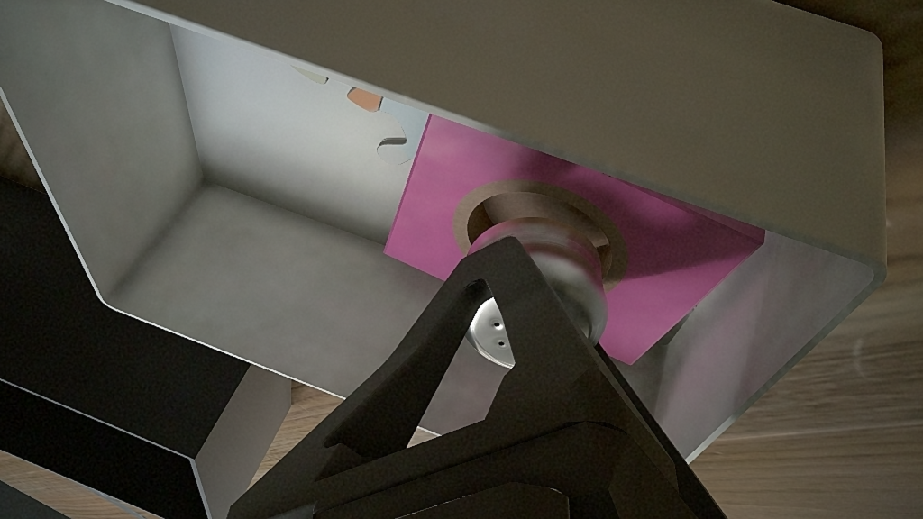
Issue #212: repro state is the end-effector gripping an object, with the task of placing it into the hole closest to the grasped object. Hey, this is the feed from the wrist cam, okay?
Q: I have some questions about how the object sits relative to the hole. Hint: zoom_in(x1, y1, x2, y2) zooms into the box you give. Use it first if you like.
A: zoom_in(430, 60, 740, 370)
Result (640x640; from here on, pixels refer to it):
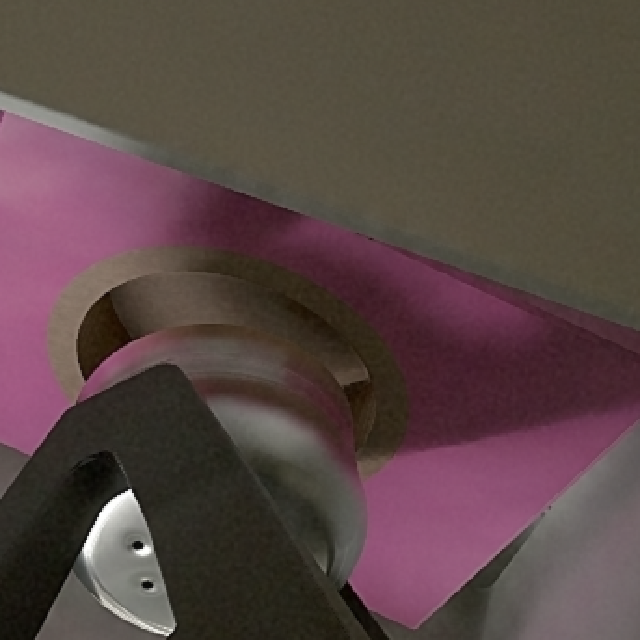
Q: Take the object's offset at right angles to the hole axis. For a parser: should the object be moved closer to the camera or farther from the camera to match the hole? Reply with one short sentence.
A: It should be moved closer to the camera.
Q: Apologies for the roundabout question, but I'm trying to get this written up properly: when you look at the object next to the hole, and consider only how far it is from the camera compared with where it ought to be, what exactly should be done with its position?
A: Move it closer to the camera
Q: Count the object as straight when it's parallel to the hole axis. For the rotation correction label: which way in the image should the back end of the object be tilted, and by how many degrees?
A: Left, 12°
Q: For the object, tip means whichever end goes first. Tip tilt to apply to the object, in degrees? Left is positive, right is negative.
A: -12°
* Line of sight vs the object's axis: 40°
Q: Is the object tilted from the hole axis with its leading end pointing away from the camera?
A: Yes
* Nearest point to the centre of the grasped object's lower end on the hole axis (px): (207, 425)
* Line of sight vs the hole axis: 51°
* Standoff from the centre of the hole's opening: 6.7 mm
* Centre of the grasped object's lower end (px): (211, 435)
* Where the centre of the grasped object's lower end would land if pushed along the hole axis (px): (226, 394)
